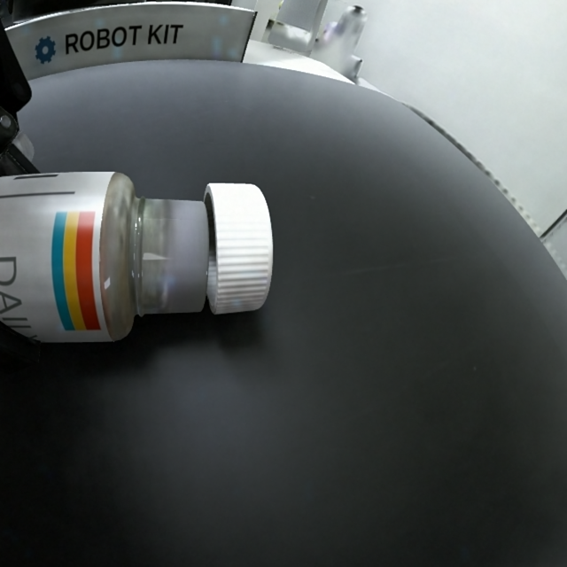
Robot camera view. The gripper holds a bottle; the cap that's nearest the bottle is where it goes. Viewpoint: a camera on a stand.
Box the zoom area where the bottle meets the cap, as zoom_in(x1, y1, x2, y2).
zoom_in(10, 70, 340, 400)
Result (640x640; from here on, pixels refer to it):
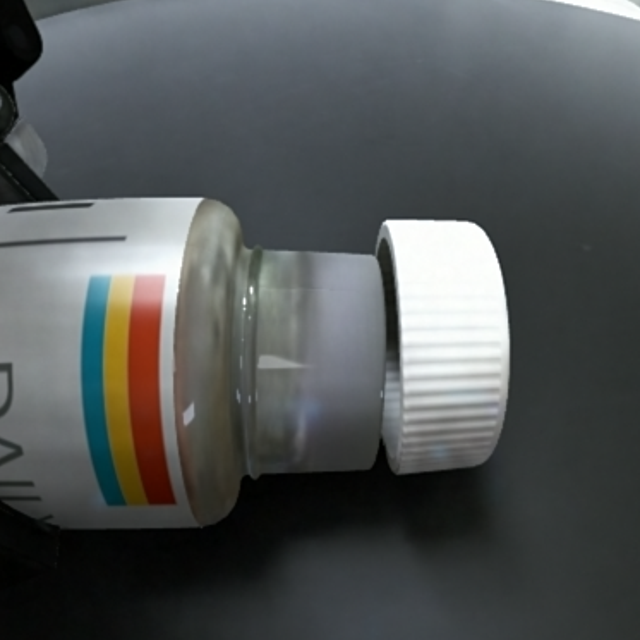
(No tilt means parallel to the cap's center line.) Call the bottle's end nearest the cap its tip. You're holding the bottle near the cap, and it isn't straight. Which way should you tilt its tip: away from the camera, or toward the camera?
toward
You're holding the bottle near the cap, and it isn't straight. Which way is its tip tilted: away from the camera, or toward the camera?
away
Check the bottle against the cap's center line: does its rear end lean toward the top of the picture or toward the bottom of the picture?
up
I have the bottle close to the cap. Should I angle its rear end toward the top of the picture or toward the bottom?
Bottom
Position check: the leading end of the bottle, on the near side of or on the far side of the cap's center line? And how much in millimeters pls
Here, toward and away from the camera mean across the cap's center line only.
Unclear from this view: somewhere between 0.0 mm and 10.0 mm to the far side. I'd look again from closer, or from another side.
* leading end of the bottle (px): (364, 362)
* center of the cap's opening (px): (384, 348)
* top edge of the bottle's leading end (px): (368, 256)
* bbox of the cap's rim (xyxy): [372, 237, 400, 458]
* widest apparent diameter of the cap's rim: 221 px
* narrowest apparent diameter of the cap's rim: 26 px
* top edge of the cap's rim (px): (381, 238)
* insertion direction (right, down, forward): [0.93, -0.08, 0.37]
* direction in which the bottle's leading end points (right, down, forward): [0.89, -0.02, 0.45]
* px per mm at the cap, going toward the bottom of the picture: 6.3
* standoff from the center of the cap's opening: 3.0 mm
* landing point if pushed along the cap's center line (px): (382, 361)
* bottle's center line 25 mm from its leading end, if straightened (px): (214, 373)
